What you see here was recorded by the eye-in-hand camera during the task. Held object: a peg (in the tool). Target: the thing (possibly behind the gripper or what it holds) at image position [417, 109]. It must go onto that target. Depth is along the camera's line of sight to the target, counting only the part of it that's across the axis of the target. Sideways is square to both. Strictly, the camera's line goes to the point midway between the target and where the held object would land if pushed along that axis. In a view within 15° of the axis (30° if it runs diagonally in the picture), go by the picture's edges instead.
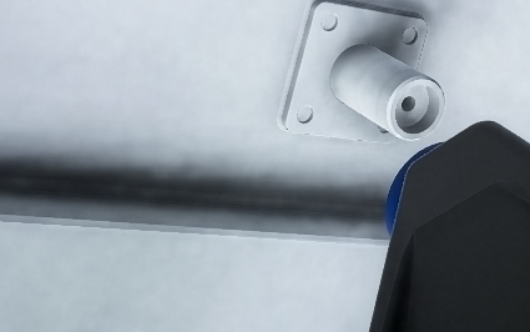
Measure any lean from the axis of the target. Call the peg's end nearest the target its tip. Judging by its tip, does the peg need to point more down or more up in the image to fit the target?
up

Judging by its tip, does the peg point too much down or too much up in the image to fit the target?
down

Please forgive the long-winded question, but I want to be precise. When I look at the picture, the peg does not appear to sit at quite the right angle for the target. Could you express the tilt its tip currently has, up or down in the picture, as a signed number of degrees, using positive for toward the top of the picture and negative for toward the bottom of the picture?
-2°

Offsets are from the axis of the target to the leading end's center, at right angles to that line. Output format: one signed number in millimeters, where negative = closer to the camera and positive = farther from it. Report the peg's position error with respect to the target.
-4.0

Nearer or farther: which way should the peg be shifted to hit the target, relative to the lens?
Farther

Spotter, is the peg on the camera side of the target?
Yes

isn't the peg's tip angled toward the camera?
no

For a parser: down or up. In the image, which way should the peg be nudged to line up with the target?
up
